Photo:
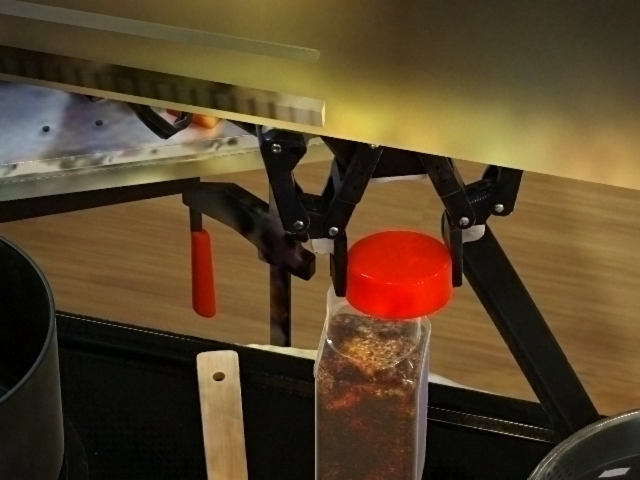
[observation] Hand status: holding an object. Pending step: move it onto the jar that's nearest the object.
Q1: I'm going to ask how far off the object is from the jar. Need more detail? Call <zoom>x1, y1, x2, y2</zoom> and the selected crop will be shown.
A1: <zoom>250, 200, 530, 480</zoom>
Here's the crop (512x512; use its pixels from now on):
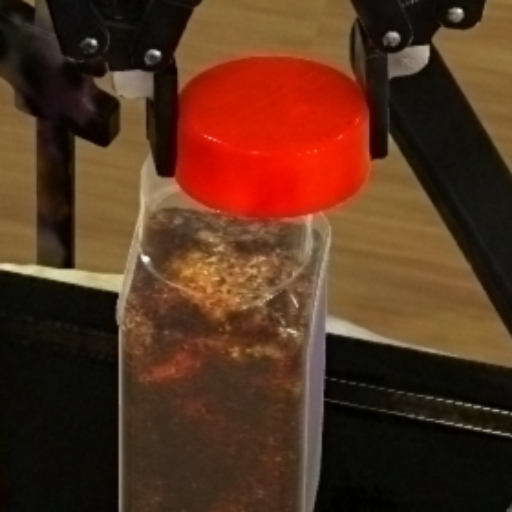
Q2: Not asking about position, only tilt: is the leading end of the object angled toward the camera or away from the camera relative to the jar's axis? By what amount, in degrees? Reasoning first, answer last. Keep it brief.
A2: If it were straight, the object would be seen about 47° from end-on
It's seen about 58° from end-on
Its top leans 58 - 47 = 11° away from the camera, so its leading end points toward the camera
Final answer: 11 degrees toward
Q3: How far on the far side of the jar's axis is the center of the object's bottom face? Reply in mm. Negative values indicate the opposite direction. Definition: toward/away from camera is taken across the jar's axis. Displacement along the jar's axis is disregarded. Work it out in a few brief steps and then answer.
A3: Leading end at (271, 166), jar at (227, 180)
Gap along the axis ≈ 10.3 mm
Pushed straight on, it lands at (270, 192)
Its miss has a component of 10.0 px toward the camera
Scale that way ≈ 2.37 px/mm
Offset = 10.0 / 2.37 = 4.2 mm
Final answer: -4.2
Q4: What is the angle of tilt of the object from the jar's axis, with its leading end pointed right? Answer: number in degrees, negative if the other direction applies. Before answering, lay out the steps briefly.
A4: Leading end at (271, 166)
20 mm back along its center line: (271, 107)
If it were straight, that would be at (273, 115)
The difference has a component of 2.8 px left
At about 3.5 px/mm, that's 2.8 / 3.5 = 0.8 mm
Its top leans asin(0.8 / 20) = 2° that way, so its leading end points right
Final answer: 2
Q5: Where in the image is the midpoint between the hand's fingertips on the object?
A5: (268, 162)
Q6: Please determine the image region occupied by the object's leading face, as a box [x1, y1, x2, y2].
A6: [172, 115, 370, 219]
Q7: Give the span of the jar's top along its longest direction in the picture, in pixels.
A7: 174
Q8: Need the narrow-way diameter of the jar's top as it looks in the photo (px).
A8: 119
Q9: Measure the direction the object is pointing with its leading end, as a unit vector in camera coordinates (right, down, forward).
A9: [0.02, 0.86, 0.51]
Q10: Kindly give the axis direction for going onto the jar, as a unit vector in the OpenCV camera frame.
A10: [-0.01, 0.74, 0.67]
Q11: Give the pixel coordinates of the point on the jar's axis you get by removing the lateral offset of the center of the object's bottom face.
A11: (228, 155)
